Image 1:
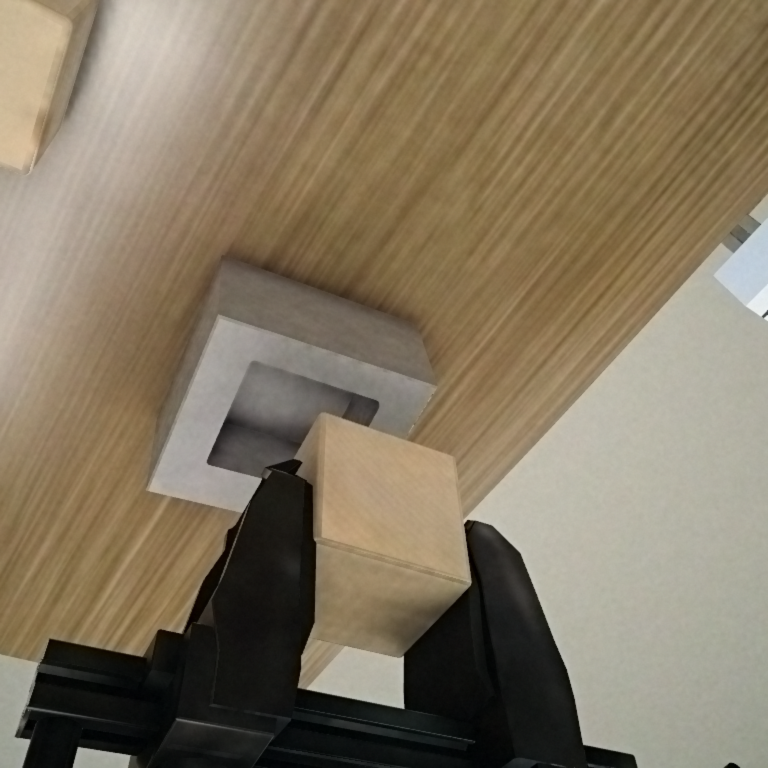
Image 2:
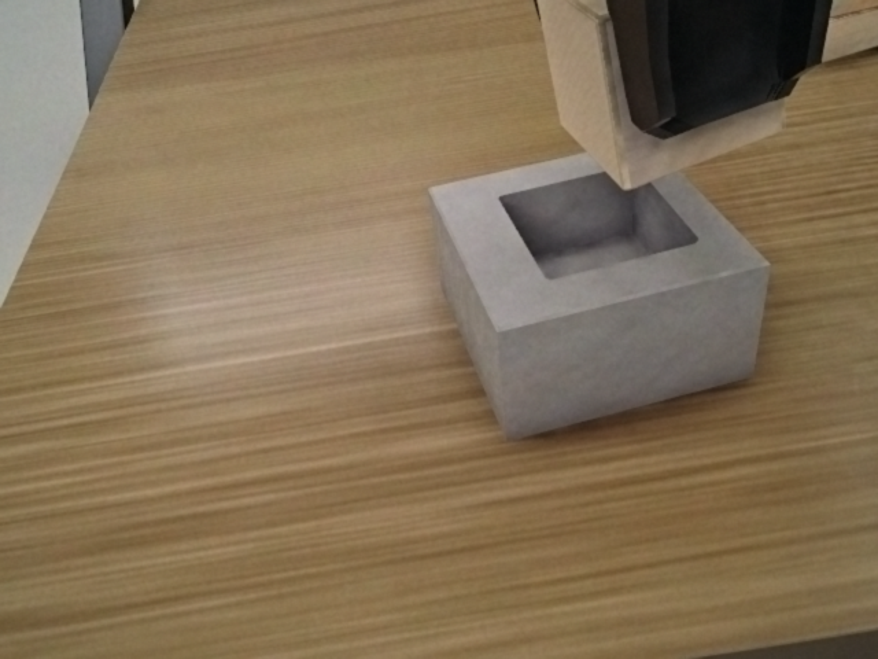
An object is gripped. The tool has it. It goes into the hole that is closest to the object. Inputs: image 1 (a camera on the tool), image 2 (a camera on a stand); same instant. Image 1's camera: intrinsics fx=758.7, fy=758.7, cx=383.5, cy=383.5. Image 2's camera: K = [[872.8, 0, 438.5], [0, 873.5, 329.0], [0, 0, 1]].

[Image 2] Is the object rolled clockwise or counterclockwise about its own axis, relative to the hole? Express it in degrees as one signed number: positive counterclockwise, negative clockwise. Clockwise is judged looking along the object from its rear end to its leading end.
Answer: 0.7
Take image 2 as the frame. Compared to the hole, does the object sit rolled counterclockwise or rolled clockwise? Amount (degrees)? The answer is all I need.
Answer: Counterclockwise, 0.7 deg
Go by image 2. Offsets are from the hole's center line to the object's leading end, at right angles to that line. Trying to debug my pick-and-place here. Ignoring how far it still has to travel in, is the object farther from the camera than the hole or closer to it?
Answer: Closer
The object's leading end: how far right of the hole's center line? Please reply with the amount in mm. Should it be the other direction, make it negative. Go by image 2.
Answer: 13.0
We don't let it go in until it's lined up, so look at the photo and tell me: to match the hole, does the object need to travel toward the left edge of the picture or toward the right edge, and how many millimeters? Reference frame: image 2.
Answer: Toward the left edge, 13.0 mm
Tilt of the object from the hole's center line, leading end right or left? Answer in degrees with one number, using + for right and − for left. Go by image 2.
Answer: 8.7
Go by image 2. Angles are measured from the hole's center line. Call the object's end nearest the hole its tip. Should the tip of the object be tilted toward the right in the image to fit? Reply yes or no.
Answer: no
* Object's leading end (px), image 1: (361, 479)
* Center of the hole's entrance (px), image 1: (293, 432)
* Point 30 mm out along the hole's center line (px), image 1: (300, 525)
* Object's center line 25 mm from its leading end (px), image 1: (362, 581)
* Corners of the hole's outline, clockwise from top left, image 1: (251, 359), (384, 401), (329, 495), (203, 464)
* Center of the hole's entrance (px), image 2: (594, 217)
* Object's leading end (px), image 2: (667, 127)
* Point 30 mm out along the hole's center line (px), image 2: (595, 77)
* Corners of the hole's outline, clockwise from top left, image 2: (496, 196), (634, 164), (705, 242), (546, 280)
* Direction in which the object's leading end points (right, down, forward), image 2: [0.26, 0.75, 0.60]
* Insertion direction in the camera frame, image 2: [0.11, 0.77, 0.63]
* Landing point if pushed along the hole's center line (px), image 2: (661, 232)
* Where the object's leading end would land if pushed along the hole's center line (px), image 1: (349, 413)
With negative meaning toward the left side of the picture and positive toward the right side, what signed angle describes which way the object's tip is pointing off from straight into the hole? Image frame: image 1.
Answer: +6.6°
